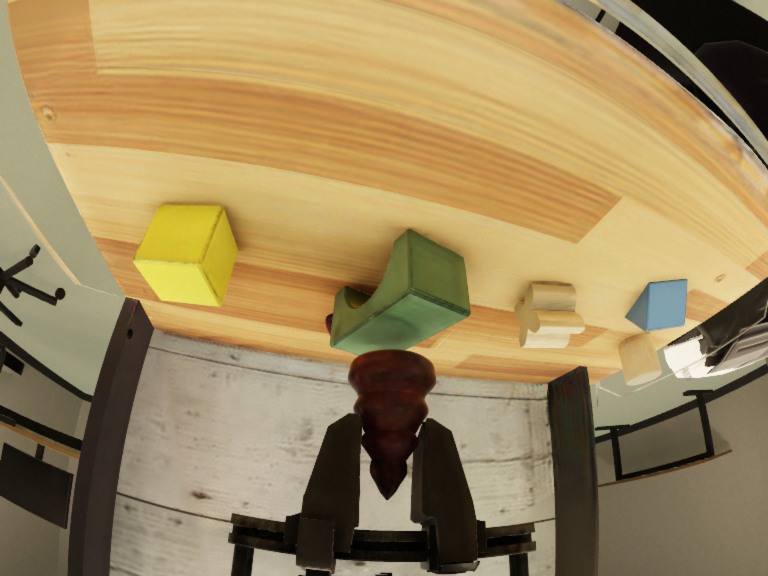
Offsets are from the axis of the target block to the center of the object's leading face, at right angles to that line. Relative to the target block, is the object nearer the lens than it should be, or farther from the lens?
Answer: Nearer

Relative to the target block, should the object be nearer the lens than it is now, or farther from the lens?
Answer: Farther

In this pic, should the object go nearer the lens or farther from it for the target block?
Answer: Farther
